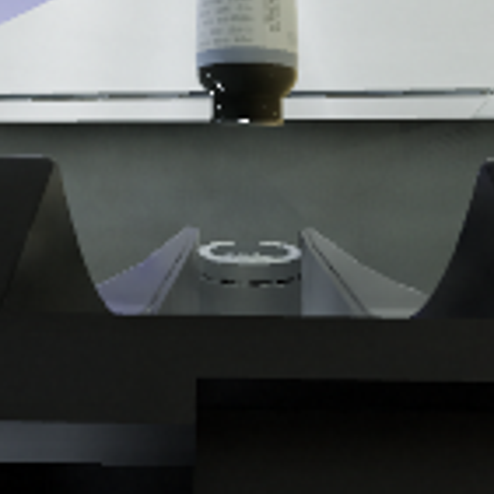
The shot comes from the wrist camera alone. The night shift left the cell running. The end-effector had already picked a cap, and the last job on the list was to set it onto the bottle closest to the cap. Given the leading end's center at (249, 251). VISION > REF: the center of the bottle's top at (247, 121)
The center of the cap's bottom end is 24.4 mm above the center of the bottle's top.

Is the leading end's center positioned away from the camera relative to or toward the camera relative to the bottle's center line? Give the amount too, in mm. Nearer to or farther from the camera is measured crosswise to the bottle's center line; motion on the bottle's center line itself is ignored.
Can't tell exactly from this view: somewhere between 14.0 mm toward and 13.0 mm away. I'd look again from closer, or from another side.
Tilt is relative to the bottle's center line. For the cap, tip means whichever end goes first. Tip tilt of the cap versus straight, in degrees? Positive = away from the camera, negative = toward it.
-9°
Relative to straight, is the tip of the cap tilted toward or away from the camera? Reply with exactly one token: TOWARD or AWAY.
TOWARD
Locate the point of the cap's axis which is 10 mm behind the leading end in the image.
(250, 309)
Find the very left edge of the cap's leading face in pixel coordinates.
(197, 250)
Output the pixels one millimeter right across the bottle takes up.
4.5
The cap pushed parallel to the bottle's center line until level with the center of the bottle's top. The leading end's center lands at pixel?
(249, 120)
